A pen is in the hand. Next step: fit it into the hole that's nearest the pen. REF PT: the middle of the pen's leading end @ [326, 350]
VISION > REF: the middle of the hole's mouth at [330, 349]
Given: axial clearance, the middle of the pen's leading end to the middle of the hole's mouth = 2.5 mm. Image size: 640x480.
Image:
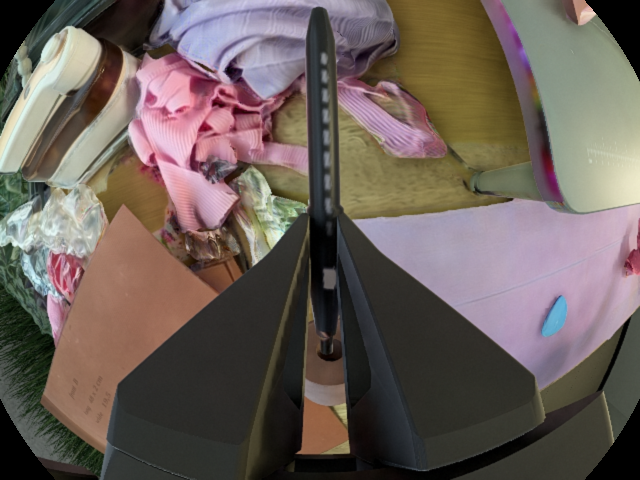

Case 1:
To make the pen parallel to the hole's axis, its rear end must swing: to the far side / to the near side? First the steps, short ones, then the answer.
If it were straight, the pen would be seen about 30° from end-on
It's seen about 47° from end-on
Its rear end leans 47 - 30 = 17° to the far side, so its leading end points to the near side
=> Near side
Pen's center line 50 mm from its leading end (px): [324, 246]
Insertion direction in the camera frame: [0.04, 0.83, 0.56]
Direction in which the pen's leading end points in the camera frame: [0.03, 0.95, 0.30]
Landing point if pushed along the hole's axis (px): [326, 353]
